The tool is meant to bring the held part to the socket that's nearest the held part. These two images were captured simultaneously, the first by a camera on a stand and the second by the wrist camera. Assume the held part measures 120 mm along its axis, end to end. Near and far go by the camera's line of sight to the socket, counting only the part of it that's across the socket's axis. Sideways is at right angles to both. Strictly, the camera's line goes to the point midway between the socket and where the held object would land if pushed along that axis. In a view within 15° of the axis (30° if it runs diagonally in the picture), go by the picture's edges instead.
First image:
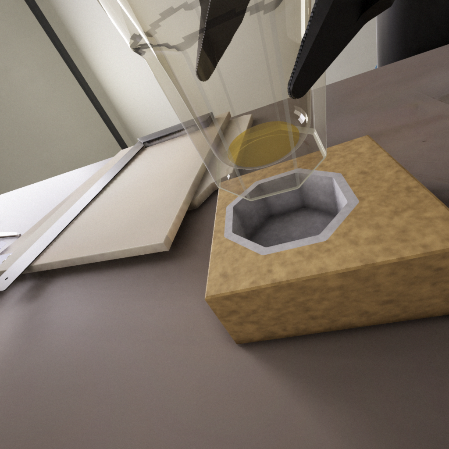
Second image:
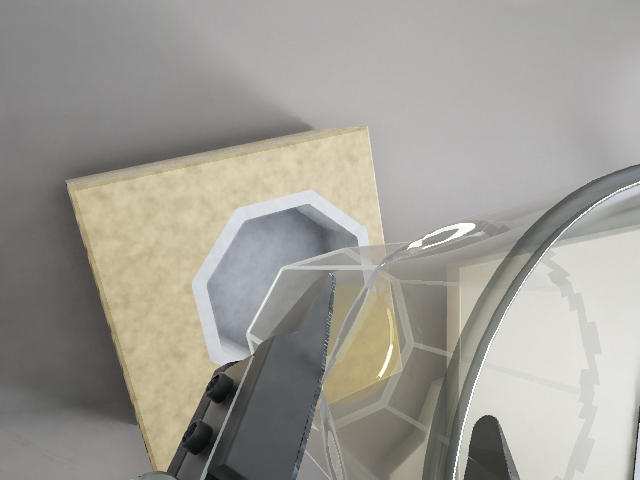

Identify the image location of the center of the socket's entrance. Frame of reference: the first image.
(283, 204)

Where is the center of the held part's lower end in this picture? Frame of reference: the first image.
(267, 161)

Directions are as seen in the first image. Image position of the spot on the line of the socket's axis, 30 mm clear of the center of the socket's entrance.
(269, 159)

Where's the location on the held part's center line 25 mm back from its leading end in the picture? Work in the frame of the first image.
(256, 121)

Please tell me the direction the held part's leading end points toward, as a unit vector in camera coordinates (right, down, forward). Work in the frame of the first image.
[0.34, 0.62, 0.71]

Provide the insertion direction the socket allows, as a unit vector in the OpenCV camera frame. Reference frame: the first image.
[0.36, 0.74, 0.57]

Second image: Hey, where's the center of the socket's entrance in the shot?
(293, 291)

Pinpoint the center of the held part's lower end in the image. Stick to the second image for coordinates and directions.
(333, 338)

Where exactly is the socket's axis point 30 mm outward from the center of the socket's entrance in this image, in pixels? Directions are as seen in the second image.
(330, 313)

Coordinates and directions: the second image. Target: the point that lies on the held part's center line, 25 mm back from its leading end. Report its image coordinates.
(367, 351)

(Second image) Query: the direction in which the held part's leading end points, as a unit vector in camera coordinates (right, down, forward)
[-0.40, 0.01, 0.92]

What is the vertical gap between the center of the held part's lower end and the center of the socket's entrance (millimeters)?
24 mm

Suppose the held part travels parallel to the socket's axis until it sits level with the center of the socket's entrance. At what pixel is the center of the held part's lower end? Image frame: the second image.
(303, 318)

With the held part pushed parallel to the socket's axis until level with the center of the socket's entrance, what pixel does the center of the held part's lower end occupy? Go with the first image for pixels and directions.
(277, 194)

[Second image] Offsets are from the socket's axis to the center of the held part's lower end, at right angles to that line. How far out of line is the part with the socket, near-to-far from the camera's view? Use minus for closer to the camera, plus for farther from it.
+11 mm

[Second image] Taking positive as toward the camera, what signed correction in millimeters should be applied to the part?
+11 mm

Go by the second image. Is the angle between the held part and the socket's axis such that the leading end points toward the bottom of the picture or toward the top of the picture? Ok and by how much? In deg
down, 6°

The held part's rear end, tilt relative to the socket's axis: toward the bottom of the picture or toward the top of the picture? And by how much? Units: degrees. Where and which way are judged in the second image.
up, 6°

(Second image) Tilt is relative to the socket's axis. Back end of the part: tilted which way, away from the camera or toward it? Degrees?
Toward the camera, 9°

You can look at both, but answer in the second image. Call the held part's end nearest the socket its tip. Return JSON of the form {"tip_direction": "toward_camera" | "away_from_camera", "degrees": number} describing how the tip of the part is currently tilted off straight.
{"tip_direction": "away_from_camera", "degrees": 9}

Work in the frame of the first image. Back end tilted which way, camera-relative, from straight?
Toward the camera.
